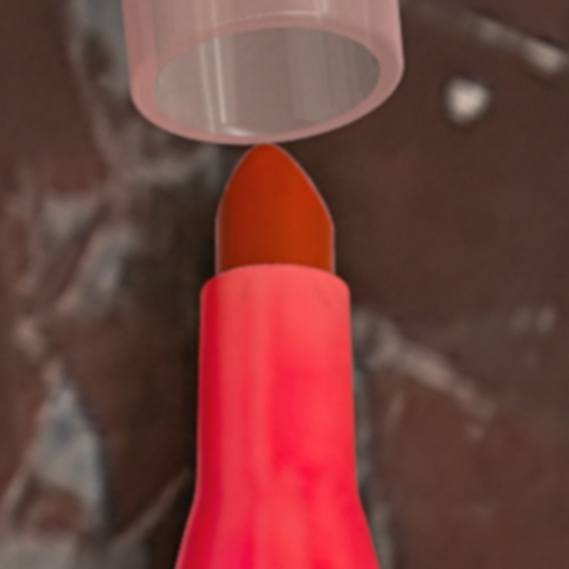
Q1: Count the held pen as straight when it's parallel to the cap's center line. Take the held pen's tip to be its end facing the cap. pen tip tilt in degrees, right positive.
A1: 4.7
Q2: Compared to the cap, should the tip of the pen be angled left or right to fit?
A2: Left.
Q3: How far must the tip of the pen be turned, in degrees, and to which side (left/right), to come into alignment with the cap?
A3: 4.7 degrees, left
